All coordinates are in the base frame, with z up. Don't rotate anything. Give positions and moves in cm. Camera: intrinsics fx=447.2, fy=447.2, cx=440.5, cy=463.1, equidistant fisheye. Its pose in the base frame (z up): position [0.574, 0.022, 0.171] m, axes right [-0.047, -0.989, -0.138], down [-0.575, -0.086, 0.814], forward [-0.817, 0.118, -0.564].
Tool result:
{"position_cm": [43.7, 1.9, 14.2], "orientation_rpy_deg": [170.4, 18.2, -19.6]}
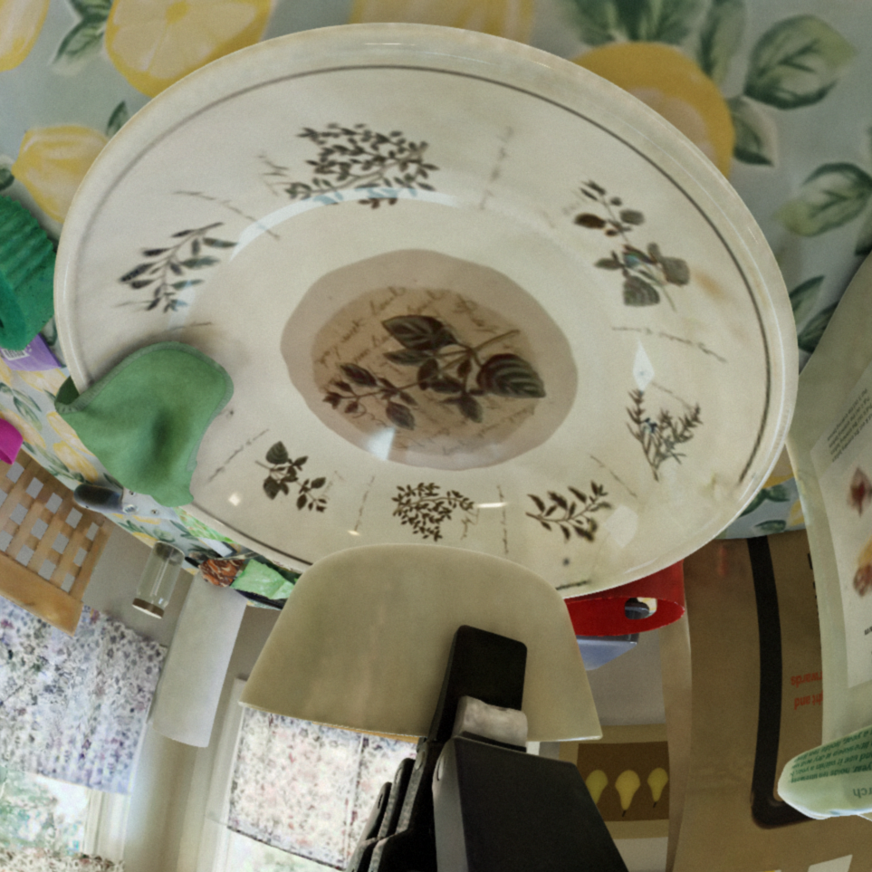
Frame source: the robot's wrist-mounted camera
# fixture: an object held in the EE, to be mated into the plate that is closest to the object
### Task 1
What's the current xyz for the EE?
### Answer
[43.7, 1.9, 14.2]
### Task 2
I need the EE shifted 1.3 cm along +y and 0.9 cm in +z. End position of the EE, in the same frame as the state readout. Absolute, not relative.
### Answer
[43.7, 3.2, 15.1]
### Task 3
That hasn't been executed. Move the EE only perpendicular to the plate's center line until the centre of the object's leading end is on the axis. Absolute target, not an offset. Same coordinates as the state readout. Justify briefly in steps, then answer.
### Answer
Now at [43.7, 1.9, 14.2]
Move by [3.3, 2.5, 0.0]
x: 43.7 + 3.3 = 47.0
y: 1.9 + 2.5 = 4.4
z: 14.2 + 0.0 = 14.2
=> [47.0, 4.4, 14.2]
